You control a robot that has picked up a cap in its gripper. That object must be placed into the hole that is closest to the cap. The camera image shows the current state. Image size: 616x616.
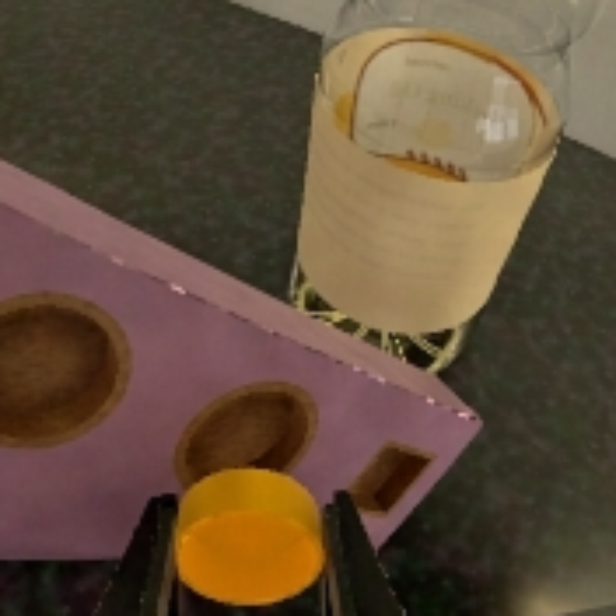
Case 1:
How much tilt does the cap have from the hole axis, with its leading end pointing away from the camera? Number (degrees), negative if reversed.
13
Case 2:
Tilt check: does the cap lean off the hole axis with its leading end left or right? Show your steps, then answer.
Leading end at (248, 515)
10 mm back along its center line: (247, 551)
If it were straight, that would be at (269, 550)
The difference has a component of 18.7 px left
At about 5.1 px/mm, that's 18.7 / 5.1 = 3.7 mm
Its tail end leans asin(3.7 / 10) = 22° that way, so its leading end points right
Final answer: Right
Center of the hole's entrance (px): (248, 444)
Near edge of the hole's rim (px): (225, 403)
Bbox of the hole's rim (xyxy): [185, 391, 308, 492]
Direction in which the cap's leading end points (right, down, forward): [0.00, -0.39, 0.92]
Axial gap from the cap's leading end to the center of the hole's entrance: 20.1 mm
